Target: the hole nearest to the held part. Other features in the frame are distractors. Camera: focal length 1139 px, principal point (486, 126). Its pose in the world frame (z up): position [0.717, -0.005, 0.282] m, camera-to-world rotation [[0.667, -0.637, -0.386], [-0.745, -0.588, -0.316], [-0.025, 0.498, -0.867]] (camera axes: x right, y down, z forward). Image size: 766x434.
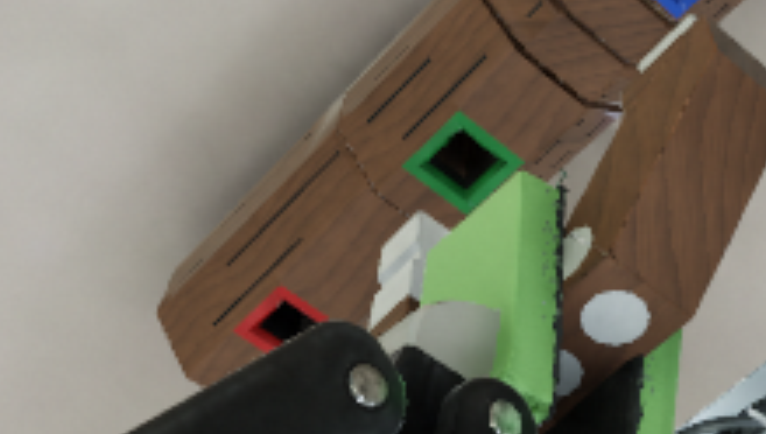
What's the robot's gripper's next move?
Shift the held part 0.0068 m right and 0.0089 m farther from the camera. Then slide it straight in.
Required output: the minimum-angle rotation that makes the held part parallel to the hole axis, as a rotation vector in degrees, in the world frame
[0, 0, 0]
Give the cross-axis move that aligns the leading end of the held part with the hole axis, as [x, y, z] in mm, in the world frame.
[-3.2, -10.7, 0.0]
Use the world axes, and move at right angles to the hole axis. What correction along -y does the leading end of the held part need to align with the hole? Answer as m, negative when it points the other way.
+0.0107
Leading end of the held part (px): (425, 235)
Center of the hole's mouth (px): (463, 164)
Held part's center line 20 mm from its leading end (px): (417, 297)
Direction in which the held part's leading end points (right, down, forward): [0.02, -0.49, 0.87]
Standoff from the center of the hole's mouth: 0.0430 m
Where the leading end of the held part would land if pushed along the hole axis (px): (438, 129)
